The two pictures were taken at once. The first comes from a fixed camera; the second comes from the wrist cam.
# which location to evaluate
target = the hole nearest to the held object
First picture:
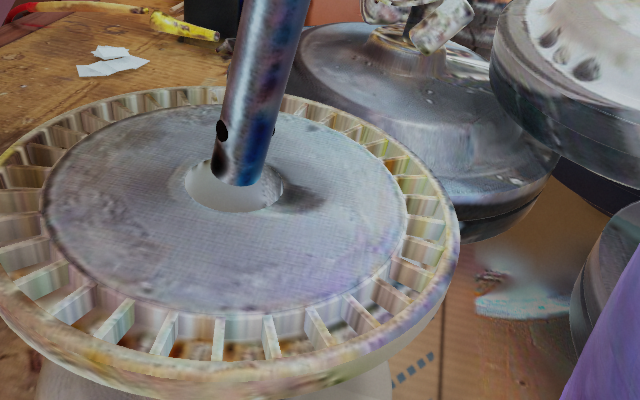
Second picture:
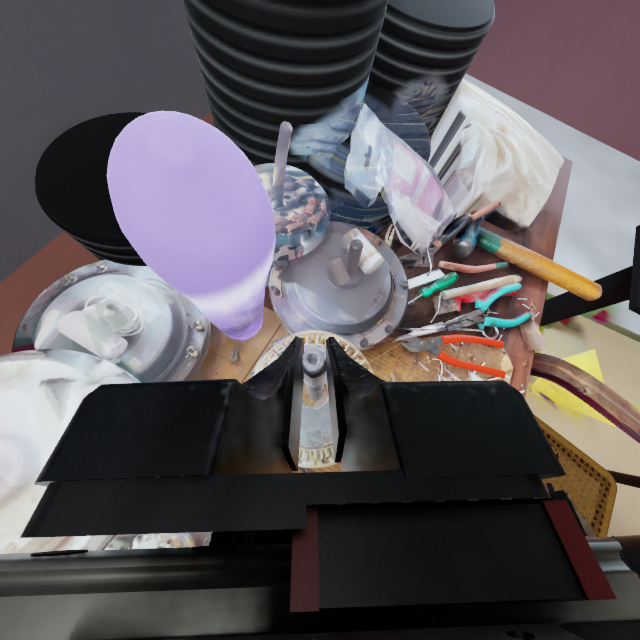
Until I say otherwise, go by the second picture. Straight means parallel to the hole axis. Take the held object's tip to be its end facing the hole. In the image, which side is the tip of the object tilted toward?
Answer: Right
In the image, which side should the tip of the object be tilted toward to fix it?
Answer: Left
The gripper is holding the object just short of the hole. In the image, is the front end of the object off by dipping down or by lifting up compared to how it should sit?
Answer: down
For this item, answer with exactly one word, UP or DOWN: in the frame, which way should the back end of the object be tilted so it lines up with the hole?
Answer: DOWN
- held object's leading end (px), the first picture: (235, 170)
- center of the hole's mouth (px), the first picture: (234, 182)
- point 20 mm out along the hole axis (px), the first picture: (238, 118)
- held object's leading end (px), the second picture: (315, 392)
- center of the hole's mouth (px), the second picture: (315, 393)
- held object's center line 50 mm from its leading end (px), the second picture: (314, 382)
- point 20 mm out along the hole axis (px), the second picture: (317, 392)
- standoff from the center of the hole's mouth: 4 mm
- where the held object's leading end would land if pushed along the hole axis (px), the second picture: (315, 393)
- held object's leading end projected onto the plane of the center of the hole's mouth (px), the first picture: (234, 183)
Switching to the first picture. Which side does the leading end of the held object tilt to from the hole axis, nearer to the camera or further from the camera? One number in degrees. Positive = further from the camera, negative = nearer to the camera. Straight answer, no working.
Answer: 5
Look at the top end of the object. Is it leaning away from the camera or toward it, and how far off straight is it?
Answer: Toward the camera, 5 degrees
